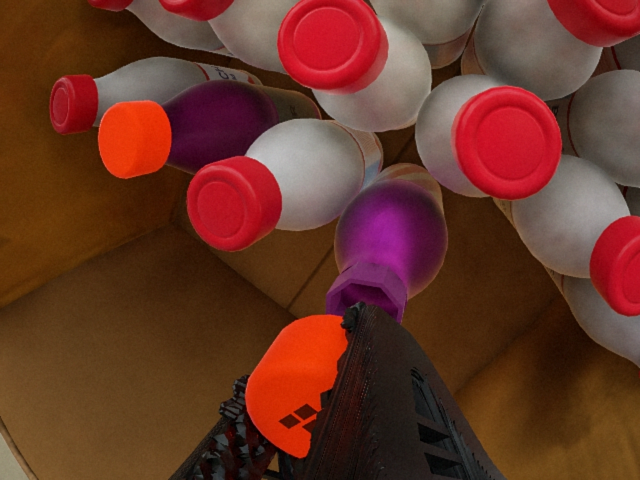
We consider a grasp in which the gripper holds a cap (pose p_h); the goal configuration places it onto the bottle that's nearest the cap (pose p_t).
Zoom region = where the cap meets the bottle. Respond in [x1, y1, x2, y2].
[180, 160, 500, 480]
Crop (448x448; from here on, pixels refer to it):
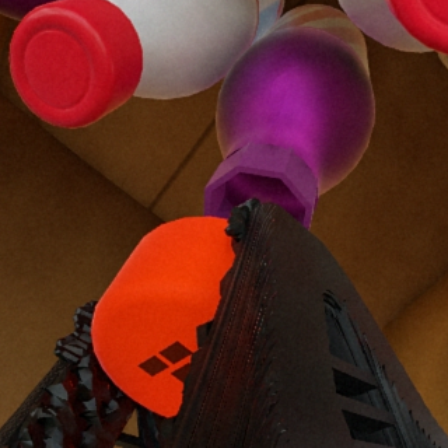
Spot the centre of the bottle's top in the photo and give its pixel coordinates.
x=255, y=217
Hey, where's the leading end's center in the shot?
x=217, y=298
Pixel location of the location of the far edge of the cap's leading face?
x=192, y=354
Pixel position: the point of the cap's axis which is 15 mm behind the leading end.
x=189, y=368
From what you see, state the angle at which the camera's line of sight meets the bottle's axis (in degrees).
35 degrees
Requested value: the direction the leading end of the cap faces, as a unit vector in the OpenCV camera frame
[0.28, -0.29, 0.91]
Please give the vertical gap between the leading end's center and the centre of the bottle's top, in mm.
29.4 mm
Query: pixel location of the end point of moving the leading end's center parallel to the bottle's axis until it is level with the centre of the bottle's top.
x=257, y=204
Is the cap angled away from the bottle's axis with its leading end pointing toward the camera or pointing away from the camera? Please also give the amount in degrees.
away, 4 degrees
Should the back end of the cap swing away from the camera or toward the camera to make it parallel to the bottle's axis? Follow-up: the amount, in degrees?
away, 4 degrees
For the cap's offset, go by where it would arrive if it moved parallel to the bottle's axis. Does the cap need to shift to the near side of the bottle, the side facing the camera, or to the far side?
far
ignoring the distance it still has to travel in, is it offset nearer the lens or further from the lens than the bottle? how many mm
nearer the lens, 3.2 mm
